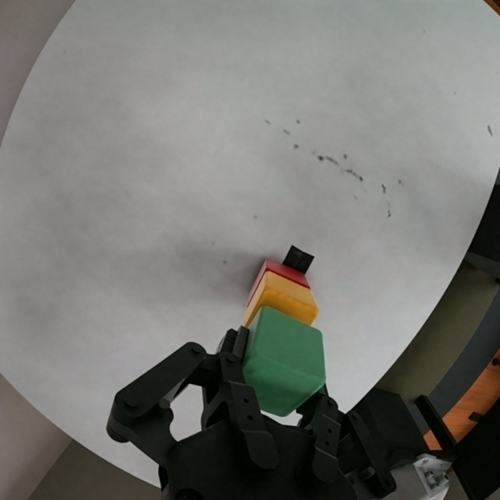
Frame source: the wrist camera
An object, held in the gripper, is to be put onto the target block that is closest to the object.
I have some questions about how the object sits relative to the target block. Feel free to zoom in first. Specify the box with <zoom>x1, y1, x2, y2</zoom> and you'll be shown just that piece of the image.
<zoom>200, 250, 390, 440</zoom>
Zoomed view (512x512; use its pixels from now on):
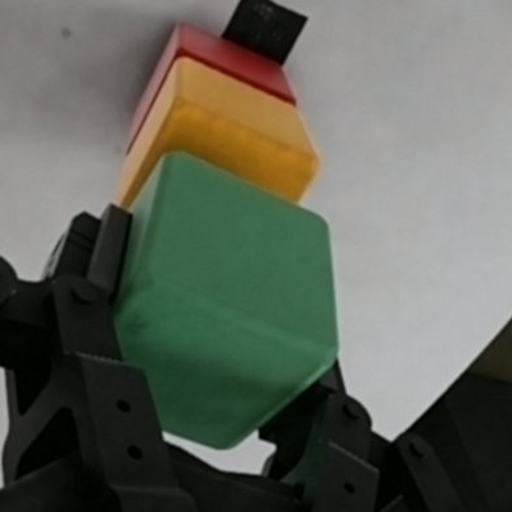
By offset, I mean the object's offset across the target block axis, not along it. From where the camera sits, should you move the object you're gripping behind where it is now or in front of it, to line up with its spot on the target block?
In front
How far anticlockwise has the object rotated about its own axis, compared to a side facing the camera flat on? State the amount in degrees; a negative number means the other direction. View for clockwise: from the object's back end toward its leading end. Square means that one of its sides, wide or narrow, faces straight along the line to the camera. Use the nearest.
-23.2
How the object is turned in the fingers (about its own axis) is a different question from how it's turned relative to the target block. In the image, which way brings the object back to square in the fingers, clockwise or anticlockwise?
clockwise
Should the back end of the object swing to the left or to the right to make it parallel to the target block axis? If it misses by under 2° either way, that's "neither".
Right
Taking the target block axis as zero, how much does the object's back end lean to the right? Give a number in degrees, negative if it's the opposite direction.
-6.3
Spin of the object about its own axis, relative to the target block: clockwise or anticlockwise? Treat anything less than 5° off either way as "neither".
neither
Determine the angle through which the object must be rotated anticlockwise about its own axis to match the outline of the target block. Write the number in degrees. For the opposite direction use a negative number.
1.8
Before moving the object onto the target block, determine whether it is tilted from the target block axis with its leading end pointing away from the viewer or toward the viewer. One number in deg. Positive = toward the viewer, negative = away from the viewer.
9.8
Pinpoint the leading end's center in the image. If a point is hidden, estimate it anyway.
(208, 241)
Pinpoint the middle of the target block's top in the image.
(214, 200)
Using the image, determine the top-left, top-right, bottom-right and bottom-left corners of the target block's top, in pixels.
(176, 99), (323, 164), (247, 286), (108, 231)
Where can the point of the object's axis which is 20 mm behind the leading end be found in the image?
(201, 293)
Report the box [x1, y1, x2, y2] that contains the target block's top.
[108, 99, 323, 286]
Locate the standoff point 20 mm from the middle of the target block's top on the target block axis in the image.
(216, 235)
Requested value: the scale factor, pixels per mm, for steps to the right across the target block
3.4
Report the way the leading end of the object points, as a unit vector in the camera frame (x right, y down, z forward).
[0.17, -0.36, 0.92]
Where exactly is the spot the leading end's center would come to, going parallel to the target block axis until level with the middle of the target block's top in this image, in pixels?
(207, 209)
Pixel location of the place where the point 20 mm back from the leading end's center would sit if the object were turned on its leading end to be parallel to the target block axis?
(210, 283)
